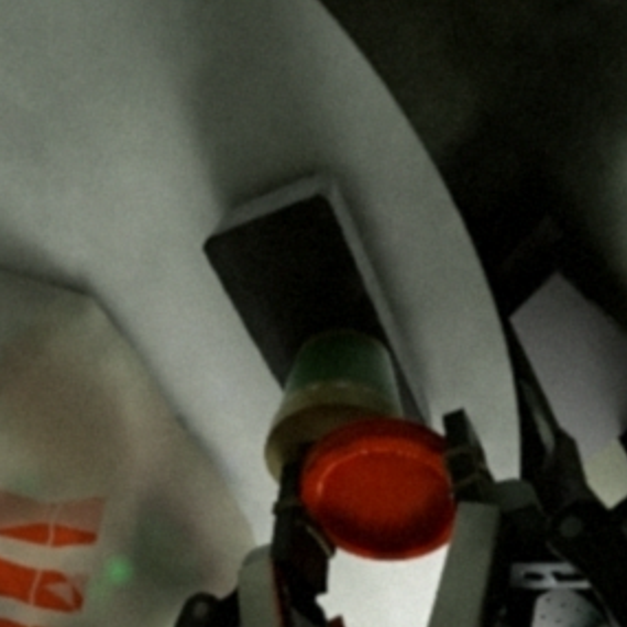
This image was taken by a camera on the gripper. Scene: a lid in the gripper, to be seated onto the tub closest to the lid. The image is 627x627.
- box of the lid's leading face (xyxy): [300, 416, 473, 549]
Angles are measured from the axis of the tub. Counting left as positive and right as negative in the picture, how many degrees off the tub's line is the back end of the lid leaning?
6°
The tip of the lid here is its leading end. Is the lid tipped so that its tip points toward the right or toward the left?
Its tip points toward the right.
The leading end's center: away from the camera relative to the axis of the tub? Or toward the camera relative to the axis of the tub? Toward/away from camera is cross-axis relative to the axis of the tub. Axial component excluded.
away
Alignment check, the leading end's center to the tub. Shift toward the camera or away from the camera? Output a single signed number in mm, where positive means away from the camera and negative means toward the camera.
-2
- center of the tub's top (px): (338, 461)
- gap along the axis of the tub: 10 mm
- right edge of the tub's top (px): (414, 460)
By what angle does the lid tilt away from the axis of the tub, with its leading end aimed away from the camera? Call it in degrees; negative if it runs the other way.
9
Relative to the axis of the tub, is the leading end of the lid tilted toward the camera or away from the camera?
away
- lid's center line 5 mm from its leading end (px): (385, 500)
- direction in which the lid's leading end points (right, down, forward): [0.03, -0.34, 0.94]
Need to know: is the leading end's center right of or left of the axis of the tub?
right
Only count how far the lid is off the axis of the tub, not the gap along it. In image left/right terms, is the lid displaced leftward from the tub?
No
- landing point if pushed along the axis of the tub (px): (385, 466)
